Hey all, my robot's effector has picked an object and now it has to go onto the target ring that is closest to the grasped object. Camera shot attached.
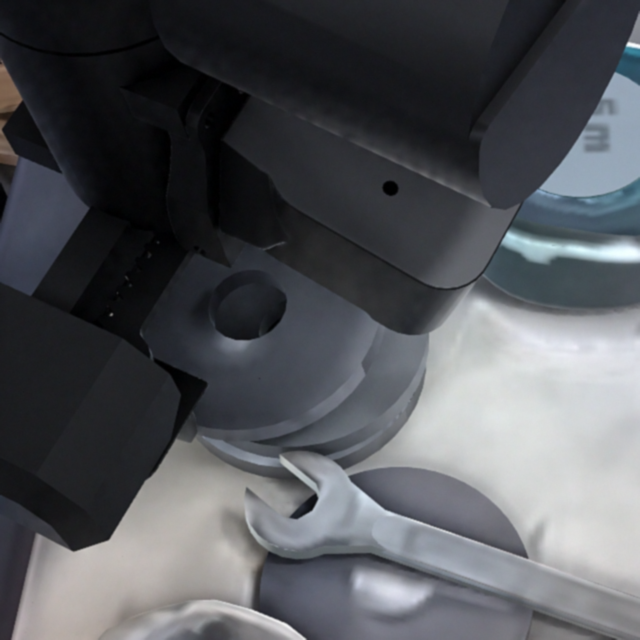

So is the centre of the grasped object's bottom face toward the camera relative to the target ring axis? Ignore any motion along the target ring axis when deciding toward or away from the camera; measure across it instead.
yes

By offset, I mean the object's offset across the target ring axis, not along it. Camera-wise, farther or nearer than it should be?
Nearer

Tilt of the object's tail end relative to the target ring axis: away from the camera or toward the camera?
toward

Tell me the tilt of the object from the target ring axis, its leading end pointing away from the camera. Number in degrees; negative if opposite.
3

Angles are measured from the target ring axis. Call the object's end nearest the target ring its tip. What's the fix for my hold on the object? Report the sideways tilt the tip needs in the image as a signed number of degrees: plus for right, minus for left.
-5°
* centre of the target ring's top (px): (296, 330)
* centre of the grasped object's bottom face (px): (253, 317)
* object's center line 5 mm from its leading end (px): (249, 309)
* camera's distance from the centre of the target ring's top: 46.2 cm
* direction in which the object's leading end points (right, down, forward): [0.18, 0.46, 0.87]

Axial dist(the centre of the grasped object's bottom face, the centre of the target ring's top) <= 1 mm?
no
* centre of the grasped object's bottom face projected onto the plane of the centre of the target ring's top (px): (260, 344)
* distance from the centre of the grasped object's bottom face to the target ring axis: 11.1 mm
